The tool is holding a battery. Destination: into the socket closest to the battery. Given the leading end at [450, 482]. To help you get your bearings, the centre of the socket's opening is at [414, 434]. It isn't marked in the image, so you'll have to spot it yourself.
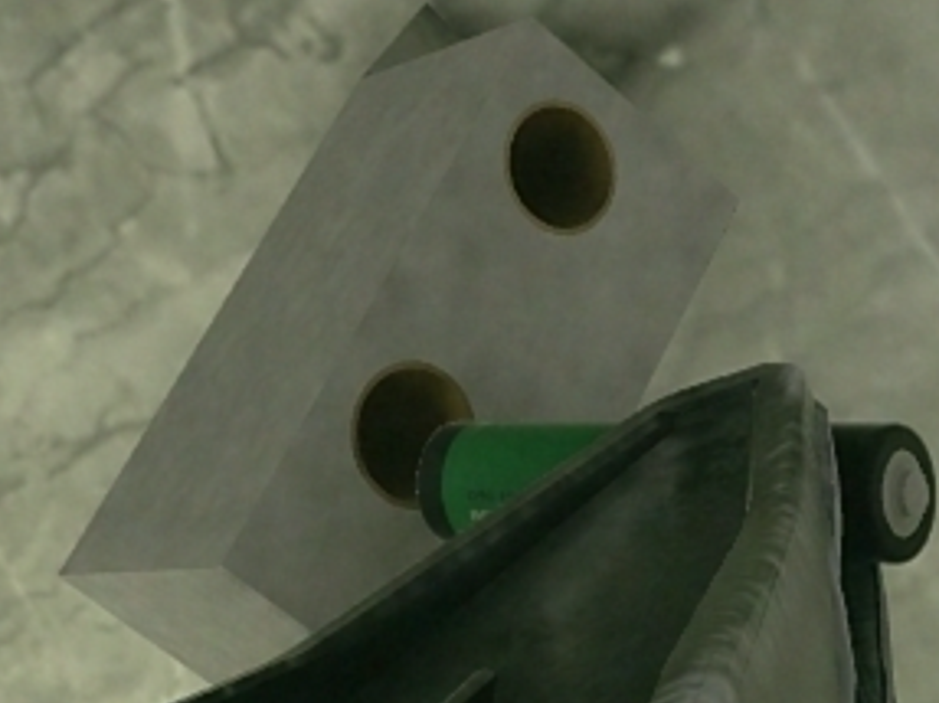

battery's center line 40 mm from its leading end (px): [866, 492]
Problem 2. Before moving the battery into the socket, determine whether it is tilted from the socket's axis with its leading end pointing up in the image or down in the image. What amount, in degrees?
up, 5.3°
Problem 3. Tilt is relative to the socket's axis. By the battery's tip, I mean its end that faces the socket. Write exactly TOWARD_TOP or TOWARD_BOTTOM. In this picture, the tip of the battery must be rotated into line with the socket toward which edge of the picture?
TOWARD_BOTTOM
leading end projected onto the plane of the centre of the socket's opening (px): [395, 487]
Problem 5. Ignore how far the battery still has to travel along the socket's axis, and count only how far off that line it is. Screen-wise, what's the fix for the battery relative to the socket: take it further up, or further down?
Take it further up on the screen.
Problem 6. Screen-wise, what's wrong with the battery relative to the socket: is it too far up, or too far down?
It's too far down on the screen.
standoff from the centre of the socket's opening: 9.0 mm
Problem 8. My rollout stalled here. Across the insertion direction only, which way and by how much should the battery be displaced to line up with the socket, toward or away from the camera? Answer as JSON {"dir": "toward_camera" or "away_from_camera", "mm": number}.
{"dir": "away_from_camera", "mm": 2.5}
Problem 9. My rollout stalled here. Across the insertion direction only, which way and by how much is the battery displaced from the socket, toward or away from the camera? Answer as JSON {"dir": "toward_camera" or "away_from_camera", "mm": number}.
{"dir": "toward_camera", "mm": 2.5}
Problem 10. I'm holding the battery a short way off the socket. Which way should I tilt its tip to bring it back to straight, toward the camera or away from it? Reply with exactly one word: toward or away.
away
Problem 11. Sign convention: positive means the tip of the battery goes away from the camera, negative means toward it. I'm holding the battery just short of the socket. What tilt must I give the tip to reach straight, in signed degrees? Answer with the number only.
17.3
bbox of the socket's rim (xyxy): [357, 367, 471, 502]
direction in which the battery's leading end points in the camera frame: [-0.77, 0.09, 0.63]
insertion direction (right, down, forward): [-0.54, 0.19, 0.82]
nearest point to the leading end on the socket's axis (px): [470, 427]
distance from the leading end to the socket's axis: 5.0 mm
